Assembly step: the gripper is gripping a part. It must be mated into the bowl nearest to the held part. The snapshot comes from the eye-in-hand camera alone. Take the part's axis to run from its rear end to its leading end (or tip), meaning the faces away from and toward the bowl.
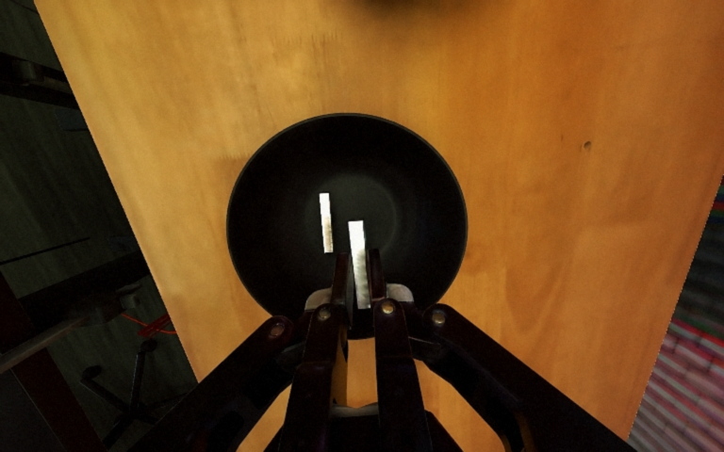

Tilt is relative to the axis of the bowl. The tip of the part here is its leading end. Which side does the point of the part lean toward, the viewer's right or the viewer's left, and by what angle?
The viewer's right, 4°
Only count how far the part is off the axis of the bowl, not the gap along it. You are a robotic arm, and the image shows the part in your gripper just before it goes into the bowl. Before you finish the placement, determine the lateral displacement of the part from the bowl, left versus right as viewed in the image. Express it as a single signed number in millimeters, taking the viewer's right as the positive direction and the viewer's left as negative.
+6.7 mm
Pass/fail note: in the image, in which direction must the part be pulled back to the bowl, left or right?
Left
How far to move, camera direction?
6.9 mm toward the camera.
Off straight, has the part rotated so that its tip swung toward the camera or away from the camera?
Away from the camera
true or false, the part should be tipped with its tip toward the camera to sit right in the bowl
true
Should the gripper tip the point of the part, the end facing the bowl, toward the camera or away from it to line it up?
Toward the camera
